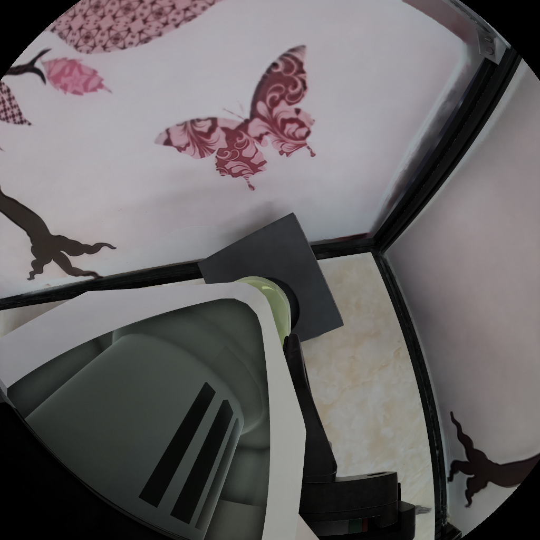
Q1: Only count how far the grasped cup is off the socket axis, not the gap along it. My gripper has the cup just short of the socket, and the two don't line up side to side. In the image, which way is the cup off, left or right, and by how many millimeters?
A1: Left, 2.4 mm

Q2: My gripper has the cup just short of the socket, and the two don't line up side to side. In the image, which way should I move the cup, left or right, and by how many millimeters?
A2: Right, 2.4 mm

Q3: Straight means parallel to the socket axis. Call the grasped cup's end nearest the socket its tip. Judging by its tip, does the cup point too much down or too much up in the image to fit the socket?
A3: up

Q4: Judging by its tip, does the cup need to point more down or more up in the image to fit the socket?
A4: down

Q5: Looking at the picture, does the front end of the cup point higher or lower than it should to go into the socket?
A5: higher

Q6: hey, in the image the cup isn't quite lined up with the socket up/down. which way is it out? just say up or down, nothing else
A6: up

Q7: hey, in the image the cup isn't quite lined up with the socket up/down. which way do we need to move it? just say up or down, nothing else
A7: down
